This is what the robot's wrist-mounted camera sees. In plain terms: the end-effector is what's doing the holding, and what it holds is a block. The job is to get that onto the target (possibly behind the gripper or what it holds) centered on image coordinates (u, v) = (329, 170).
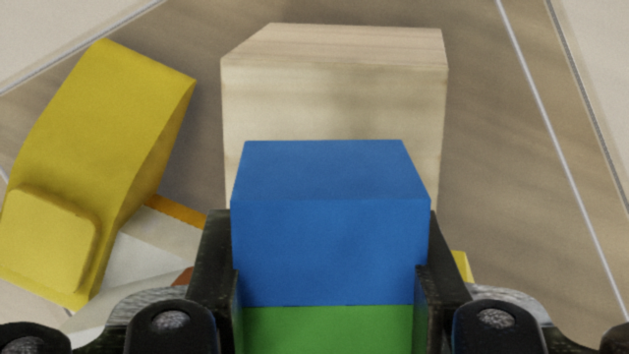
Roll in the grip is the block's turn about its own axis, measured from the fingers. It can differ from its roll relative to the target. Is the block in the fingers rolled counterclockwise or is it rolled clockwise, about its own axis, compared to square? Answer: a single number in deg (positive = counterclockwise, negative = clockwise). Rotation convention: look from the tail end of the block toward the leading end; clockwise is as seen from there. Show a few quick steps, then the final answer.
Across its leading end, its midline runs from (247, 230) to (397, 228)
Square in the fingers, that would run from (247, 230) to (397, 229)
So it's rolled about 0°
Answer: 0
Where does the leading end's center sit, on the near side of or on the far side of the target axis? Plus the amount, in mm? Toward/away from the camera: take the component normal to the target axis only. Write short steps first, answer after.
Leading end at (323, 229), target at (329, 170)
Gap along the axis ≈ 16.7 mm
Pushed straight on, it lands at (332, 198)
Its miss has a component of 26.3 px to the far side
Scale that way ≈ 3.91 px/mm
Offset = 26.3 / 3.91 = 6.7 mm
Answer: 6.7 mm to the far side
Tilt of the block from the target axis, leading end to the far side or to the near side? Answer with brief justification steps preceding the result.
Leading end at (323, 229)
30 mm back along its center line: (329, 304)
If it were straight, that would be at (299, 306)
The difference has a component of 9.8 px to the near side
At about 4.94 px/mm, that's 9.8 / 4.94 = 2.0 mm
Its tail end leans asin(2.0 / 30) = 4° that way, so its leading end points to the far side
Answer: Far side
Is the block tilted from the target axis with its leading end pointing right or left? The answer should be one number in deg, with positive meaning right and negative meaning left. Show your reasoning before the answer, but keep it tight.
Leading end at (323, 229)
30 mm back along its center line: (329, 304)
If it were straight, that would be at (299, 306)
The difference has a component of 27.9 px right
At about 5.83 px/mm, that's 27.9 / 5.83 = 4.8 mm
Its tail end leans asin(4.8 / 30) = 9° that way, so its leading end points left
Answer: -9
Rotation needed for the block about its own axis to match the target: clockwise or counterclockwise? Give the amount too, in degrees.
1° clockwise
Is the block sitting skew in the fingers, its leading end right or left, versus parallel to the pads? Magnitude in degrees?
1° left
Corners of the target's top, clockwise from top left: (218, 56), (450, 66), (431, 274), (226, 257)
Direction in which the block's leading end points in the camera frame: [-0.03, -0.35, 0.94]
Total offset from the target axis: 7.3 mm
